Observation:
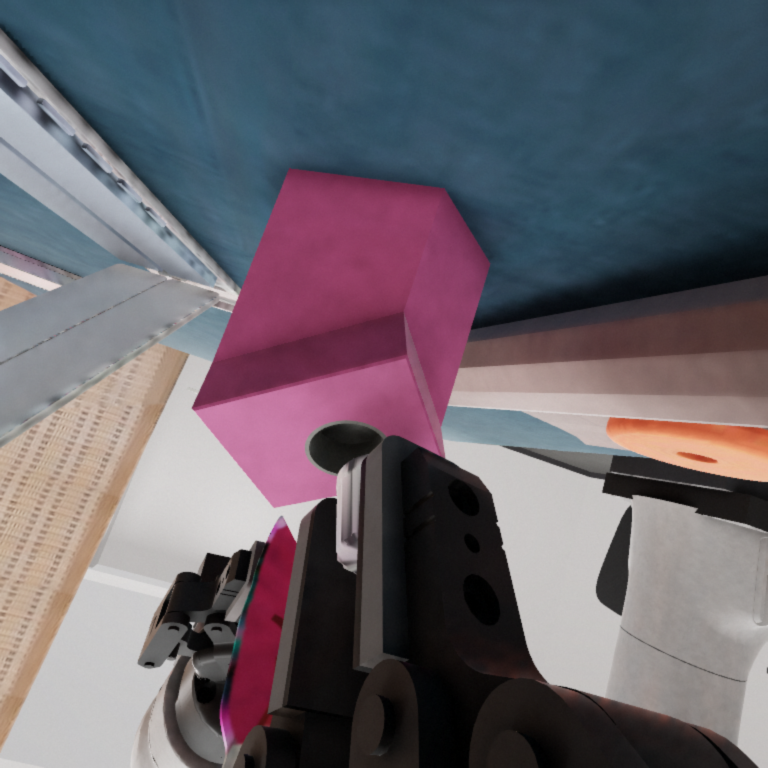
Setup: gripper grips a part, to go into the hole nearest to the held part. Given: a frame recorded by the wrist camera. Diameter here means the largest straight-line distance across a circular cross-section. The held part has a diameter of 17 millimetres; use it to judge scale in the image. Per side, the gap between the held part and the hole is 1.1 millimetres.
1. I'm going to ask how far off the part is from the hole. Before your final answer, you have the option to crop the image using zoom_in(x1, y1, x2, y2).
zoom_in(260, 350, 480, 570)
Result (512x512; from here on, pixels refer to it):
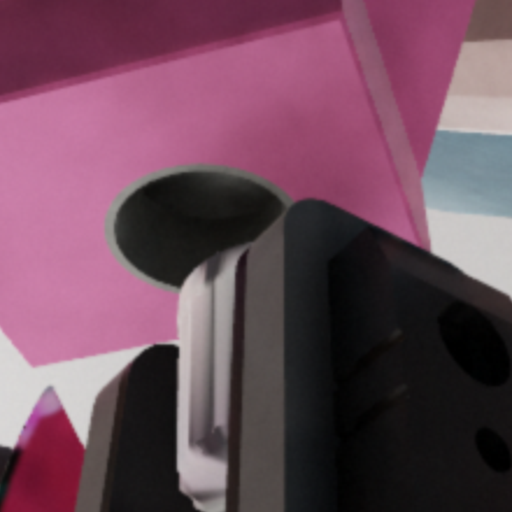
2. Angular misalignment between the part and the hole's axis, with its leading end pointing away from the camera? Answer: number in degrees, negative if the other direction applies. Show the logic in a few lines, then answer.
If it were straight, the part would be seen about 53° from end-on
It's seen about 49° from end-on
Its rear end leans 53 - 49 = 4° towards the camera, so its leading end points away from the camera
Answer: 4
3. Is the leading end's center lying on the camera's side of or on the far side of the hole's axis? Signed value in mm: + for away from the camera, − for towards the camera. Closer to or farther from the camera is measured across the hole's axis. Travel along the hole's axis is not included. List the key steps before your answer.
Leading end at [271, 306], hole at [205, 234]
Gap along the axis ≈ 14.1 mm
Pushed straight in, it lands at [271, 193]
Its miss has a component of 42.9 px towards the camera
Scale that way ≈ 6.44 px/mm
Offset = 42.9 / 6.44 = 6.7 mm
Answer: -6.7
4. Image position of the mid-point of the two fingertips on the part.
[288, 399]
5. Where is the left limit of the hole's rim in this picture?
[114, 231]
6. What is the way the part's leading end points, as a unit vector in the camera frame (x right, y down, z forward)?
[-0.03, -0.59, 0.81]
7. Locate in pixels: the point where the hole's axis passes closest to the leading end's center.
[197, 347]
